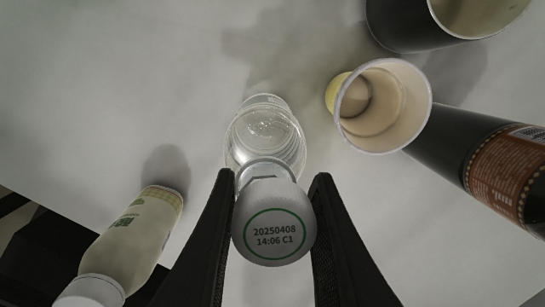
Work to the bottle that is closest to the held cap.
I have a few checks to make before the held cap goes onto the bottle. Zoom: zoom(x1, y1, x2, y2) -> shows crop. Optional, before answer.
zoom(200, 140, 340, 280)
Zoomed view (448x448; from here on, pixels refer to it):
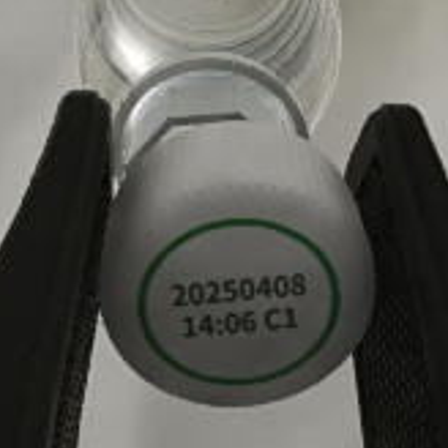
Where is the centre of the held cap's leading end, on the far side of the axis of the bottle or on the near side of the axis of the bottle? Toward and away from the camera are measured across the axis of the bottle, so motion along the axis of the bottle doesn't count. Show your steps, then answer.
Leading end at [232, 230], bottle at [210, 193]
Gap along the axis ≈ 13.2 mm
Pushed straight on, it lands at [229, 178]
Its miss has a component of 14.3 px to the near side
Scale that way ≈ 6.22 px/mm
Offset = 14.3 / 6.22 = 2.3 mm
=> Near side
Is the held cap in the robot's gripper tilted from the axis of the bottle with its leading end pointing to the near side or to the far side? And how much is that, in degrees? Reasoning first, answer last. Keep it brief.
If it were straight, the held cap would be seen about 33° from end-on
It's seen about 34° from end-on
Its back end leans 34 - 33 = 1° to the far side, so its leading end points to the near side
=> 1° to the near side
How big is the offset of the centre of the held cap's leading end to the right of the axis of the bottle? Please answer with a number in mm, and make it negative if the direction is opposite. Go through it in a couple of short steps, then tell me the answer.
Leading end at [232, 230], bottle at [210, 193]
Gap along the axis ≈ 13.2 mm
Pushed straight on, it lands at [229, 178]
Its miss has a component of 19.2 px right
Scale that way ≈ 7.07 px/mm
Offset = 19.2 / 7.07 = 2.7 mm
=> 2.7
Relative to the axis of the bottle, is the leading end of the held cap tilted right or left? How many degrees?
1° left
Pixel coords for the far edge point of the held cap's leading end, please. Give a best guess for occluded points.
[236, 331]
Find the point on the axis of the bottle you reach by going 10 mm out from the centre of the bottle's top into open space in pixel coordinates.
[211, 233]
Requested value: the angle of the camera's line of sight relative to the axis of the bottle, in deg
30
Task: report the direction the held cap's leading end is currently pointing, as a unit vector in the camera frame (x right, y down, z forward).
[-0.05, -0.35, 0.93]
